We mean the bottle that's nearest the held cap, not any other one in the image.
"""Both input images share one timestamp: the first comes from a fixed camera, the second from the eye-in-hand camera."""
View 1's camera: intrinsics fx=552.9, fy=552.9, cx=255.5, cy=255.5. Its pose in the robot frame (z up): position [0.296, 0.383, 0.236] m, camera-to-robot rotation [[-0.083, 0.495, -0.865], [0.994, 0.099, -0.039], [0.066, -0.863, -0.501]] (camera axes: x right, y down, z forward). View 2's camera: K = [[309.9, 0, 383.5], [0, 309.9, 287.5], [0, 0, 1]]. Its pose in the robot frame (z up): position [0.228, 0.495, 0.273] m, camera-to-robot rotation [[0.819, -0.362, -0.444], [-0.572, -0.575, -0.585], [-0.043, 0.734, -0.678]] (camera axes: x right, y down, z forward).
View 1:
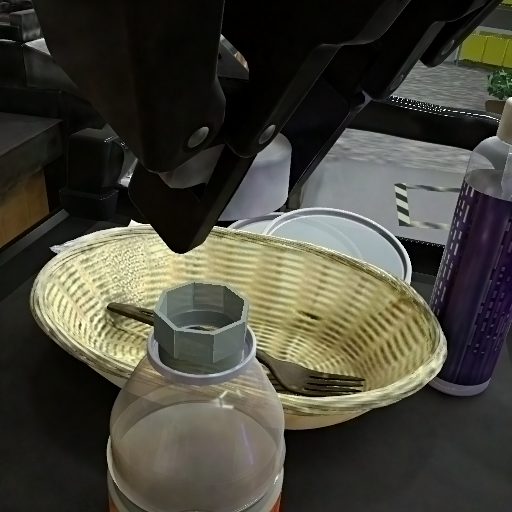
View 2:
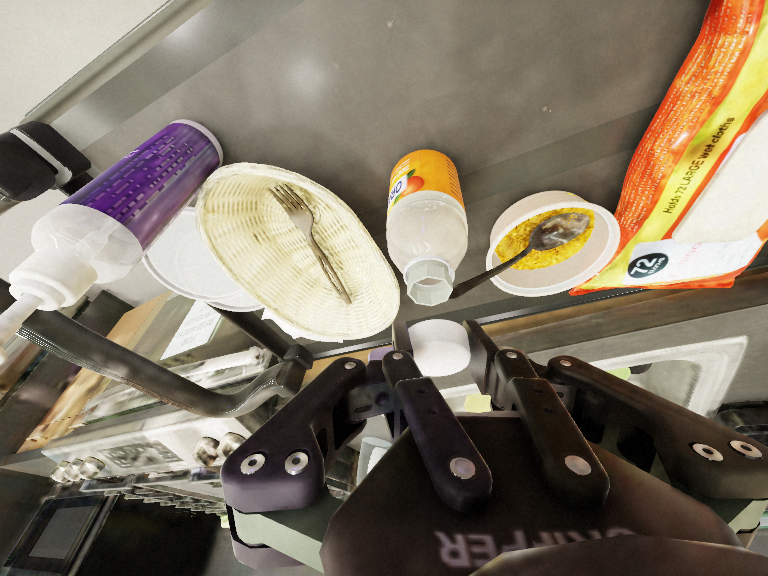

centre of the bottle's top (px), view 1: (202, 305)
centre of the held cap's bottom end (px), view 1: (221, 190)
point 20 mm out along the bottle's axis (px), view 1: (203, 246)
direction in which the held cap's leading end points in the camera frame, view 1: [-0.06, 0.86, 0.51]
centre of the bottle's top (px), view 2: (429, 292)
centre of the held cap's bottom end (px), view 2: (435, 338)
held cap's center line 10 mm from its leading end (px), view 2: (436, 354)
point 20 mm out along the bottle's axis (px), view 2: (431, 317)
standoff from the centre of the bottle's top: 38.5 mm
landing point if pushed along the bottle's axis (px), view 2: (430, 285)
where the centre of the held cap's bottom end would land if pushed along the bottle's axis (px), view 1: (216, 313)

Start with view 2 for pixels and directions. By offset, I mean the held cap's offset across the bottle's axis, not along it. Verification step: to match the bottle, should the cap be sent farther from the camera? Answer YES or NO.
YES

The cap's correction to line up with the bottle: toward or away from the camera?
Away

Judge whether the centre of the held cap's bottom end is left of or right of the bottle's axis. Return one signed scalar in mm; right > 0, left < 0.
0.9

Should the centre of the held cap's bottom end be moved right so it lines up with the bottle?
no

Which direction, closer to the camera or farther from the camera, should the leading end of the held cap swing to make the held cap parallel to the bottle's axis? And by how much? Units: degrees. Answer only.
0°

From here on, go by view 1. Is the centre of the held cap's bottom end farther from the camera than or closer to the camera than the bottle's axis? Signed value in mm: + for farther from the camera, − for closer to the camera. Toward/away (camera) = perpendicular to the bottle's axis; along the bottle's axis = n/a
-3.9

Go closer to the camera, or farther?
Farther.

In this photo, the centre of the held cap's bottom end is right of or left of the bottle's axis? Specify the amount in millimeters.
right, 4.2 mm
